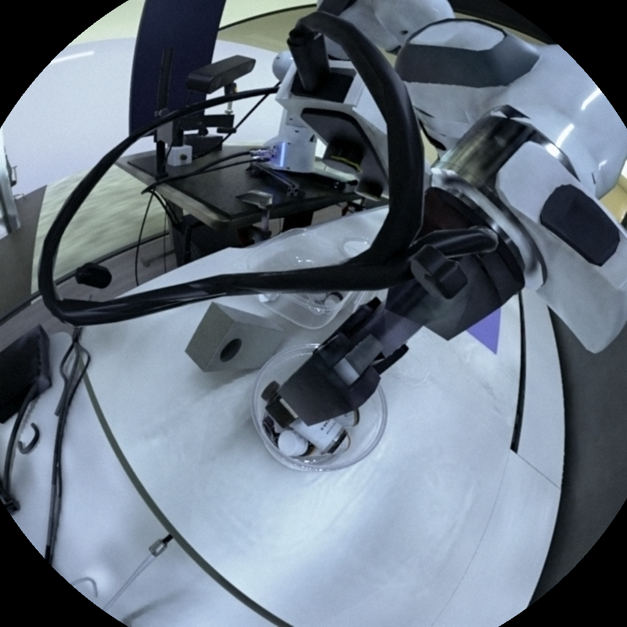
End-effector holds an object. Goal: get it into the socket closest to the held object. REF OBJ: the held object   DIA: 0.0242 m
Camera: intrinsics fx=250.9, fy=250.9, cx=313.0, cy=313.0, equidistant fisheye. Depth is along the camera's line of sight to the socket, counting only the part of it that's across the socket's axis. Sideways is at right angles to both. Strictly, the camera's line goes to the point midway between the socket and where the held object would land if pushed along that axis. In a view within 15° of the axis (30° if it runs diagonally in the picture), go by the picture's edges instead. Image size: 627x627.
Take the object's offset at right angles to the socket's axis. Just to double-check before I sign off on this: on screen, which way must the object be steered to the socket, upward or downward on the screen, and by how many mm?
Upward, 4 mm
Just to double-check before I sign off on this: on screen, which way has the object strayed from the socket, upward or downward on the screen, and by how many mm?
Downward, 4 mm
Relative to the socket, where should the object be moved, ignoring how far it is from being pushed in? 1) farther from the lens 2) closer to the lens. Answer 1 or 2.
2
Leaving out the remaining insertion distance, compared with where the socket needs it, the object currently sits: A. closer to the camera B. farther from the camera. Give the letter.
B
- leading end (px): (268, 389)
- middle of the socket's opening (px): (230, 350)
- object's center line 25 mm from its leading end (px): (292, 408)
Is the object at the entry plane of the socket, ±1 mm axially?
no
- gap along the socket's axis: 45 mm
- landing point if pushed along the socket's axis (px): (230, 355)
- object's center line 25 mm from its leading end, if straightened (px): (292, 408)
